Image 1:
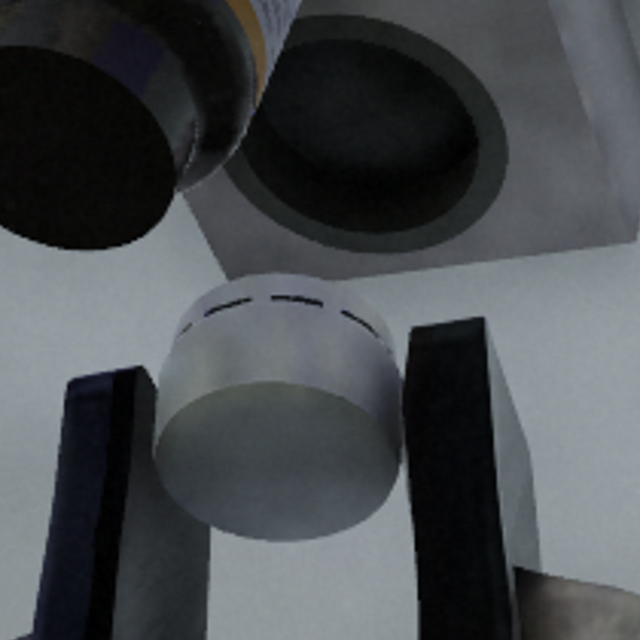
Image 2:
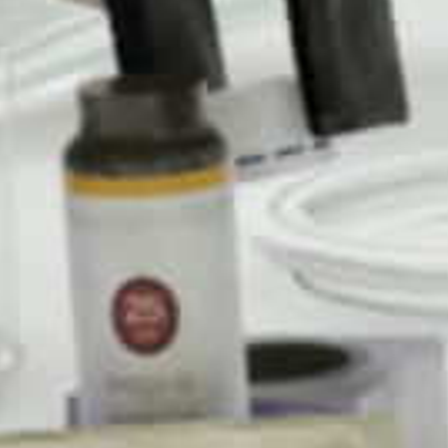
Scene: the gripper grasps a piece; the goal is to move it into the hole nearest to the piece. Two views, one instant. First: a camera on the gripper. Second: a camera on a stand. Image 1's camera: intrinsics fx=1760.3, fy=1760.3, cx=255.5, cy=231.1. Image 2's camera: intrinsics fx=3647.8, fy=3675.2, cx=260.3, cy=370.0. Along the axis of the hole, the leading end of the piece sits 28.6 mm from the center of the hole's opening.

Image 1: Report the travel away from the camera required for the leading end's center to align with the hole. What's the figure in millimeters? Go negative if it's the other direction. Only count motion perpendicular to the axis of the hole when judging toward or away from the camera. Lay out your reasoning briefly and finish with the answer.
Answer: Image 1: leading end at [283, 354], hole at [355, 140]
Image 2: leading end at [272, 173], hole at [269, 362]
Let g be the gap along the axis, d the offset away from image 1's camera, and s the offset to the right in image 1
s ≈ -0.1 mm
In image 1 it looks 20.6 mm out along the axis: 0.65 g + 0.76 d = 20.6
In image 2 it looks 28.1 mm out along the axis: 0.97 g + 0.13 d + 0.19 s = 28.1
Solving: g = 28.6 mm, d = 2.6 mm
So: -2.6
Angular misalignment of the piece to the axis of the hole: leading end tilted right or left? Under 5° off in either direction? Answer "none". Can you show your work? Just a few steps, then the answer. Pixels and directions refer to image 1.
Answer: Leading end at [283, 354]
10 mm back along its center line: [278, 436]
If it were straight, that would be at [257, 435]
The difference has a component of 20.4 px right
At about 11.46 px/mm, that's 20.4 / 11.46 = 1.8 mm
Its tail end leans asin(1.8 / 10) = 10° that way, so its leading end points left
So: left
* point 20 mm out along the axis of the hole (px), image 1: [312, 272]
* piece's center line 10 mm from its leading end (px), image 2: [258, 108]
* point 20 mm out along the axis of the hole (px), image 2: [261, 232]
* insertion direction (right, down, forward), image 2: [0.06, 0.97, 0.23]
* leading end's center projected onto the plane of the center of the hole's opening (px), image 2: [283, 359]
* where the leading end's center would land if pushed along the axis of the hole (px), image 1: [348, 158]
